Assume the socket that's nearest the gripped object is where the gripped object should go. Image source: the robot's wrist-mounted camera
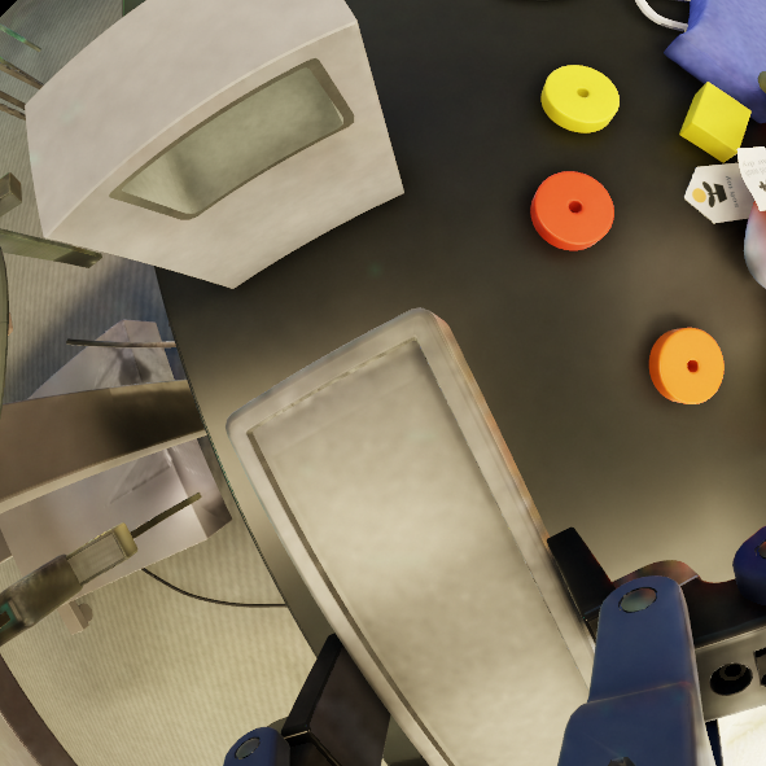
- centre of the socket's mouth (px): [238, 148]
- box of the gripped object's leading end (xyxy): [222, 303, 439, 418]
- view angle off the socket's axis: 54°
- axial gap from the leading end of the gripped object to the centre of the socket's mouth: 65.8 mm
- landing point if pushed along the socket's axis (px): [235, 135]
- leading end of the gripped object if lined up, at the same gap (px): [337, 364]
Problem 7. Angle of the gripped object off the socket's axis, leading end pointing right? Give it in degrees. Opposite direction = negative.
0
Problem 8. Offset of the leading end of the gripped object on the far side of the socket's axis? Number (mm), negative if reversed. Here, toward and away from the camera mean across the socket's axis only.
-6.2
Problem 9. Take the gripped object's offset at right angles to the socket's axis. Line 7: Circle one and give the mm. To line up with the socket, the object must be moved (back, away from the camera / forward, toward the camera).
Back, away from the camera, 6.2 mm
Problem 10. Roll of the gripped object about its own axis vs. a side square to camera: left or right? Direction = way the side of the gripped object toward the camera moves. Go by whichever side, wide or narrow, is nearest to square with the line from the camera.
left
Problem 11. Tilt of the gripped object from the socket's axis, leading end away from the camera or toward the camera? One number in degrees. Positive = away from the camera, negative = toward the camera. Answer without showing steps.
2
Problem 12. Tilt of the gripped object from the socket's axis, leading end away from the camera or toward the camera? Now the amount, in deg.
away, 2°
